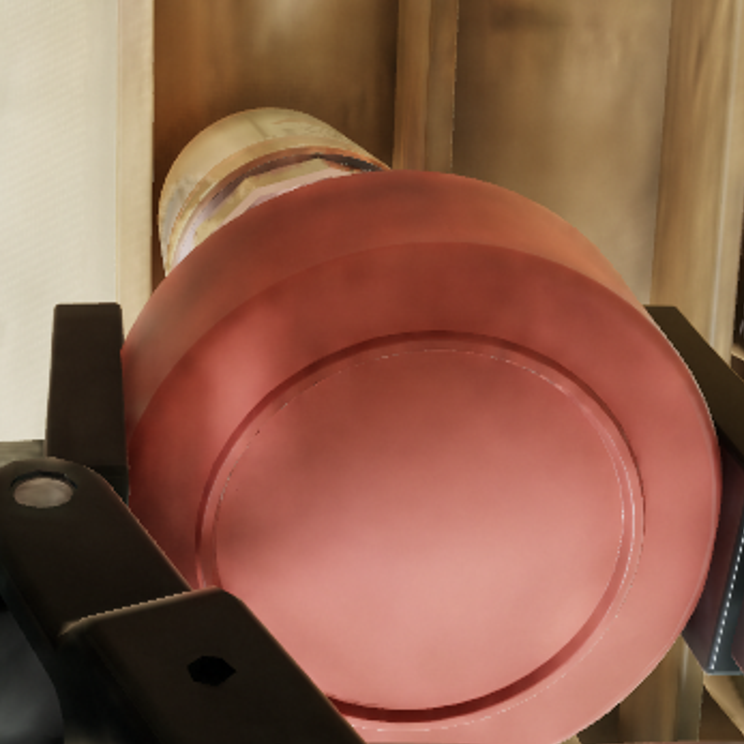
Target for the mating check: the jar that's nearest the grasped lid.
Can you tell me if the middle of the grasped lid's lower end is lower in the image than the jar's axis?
No
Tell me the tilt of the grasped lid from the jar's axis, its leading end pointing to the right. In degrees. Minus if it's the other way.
-1
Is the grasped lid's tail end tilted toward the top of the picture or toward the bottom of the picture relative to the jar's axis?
Down
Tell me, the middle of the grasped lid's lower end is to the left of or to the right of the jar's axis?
Left
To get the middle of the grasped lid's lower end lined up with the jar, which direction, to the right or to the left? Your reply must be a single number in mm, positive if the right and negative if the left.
+9
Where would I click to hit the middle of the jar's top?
(329, 315)
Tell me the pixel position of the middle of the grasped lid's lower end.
(381, 439)
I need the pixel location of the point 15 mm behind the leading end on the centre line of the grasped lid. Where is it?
(410, 511)
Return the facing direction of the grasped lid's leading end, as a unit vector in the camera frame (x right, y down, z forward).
[-0.01, -0.36, 0.93]
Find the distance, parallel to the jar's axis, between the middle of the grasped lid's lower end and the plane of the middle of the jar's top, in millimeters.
Can't tell exactly when looking along the axis: about 95 to 122 mm. A look from the side would help.
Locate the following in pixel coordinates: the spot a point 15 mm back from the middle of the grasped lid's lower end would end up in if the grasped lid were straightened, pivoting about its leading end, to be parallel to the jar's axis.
(409, 485)
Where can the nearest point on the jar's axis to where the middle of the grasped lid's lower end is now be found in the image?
(470, 523)
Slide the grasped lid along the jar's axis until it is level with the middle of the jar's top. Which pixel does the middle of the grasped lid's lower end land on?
(274, 264)
